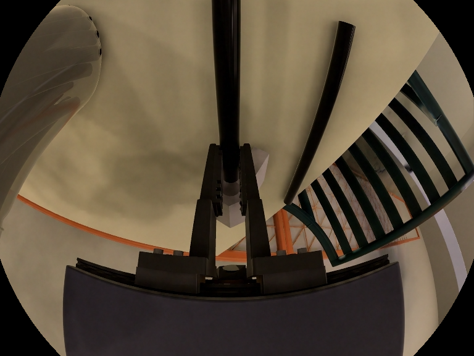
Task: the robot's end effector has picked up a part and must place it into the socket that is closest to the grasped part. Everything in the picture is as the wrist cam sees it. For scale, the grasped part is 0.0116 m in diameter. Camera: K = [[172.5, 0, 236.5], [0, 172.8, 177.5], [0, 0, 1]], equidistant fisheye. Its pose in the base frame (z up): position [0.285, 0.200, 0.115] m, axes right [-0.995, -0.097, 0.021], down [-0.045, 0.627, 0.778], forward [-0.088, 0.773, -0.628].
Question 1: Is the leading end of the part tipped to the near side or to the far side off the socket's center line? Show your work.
Leading end at (230, 176)
50 mm back along its center line: (228, 109)
If it were straight, that would be at (229, 110)
The difference has a component of 1.6 px to the far side
At about 0.96 px/mm, that's 1.6 / 0.96 = 1.7 mm
Its tail end leans asin(1.7 / 50) = 2° that way, so its leading end points to the near side
Final answer: Near side
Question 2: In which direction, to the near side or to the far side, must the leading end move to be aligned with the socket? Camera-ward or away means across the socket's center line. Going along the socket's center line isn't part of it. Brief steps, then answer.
Leading end at (230, 176), socket at (230, 188)
Gap along the axis ≈ 7.9 mm
Pushed straight in, it lands at (231, 183)
Its miss has a component of 4.7 px to the far side
Scale that way ≈ 1.13 px/mm
Offset = 4.7 / 1.13 = 4.2 mm
Final answer: Near side
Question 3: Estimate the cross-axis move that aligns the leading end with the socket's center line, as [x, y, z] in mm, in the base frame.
[0.4, 0.0, 4.2]
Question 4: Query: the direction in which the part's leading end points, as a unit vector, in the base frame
[-0.10, 0.99, 0.03]
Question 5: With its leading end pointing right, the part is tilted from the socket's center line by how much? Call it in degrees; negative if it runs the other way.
1
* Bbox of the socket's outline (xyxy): [221, 180, 240, 196]
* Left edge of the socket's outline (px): (220, 188)
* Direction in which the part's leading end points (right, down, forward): [0.00, 0.65, 0.76]
